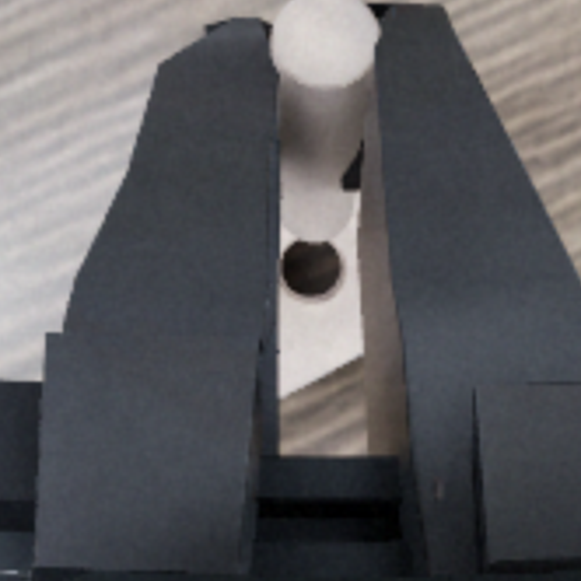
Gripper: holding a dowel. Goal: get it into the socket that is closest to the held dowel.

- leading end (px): [315, 206]
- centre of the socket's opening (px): [311, 269]
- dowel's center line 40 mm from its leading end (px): [319, 75]
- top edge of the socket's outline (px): [311, 235]
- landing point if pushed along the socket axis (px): [312, 210]
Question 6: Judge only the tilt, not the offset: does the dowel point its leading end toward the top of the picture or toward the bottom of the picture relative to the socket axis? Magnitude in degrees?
down, 15.7°
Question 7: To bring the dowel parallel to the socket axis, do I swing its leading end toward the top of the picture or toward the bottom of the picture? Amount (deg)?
up, 15.7°
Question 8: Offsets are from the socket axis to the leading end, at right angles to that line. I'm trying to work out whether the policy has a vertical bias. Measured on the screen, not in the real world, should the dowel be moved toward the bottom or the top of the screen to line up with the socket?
Bottom
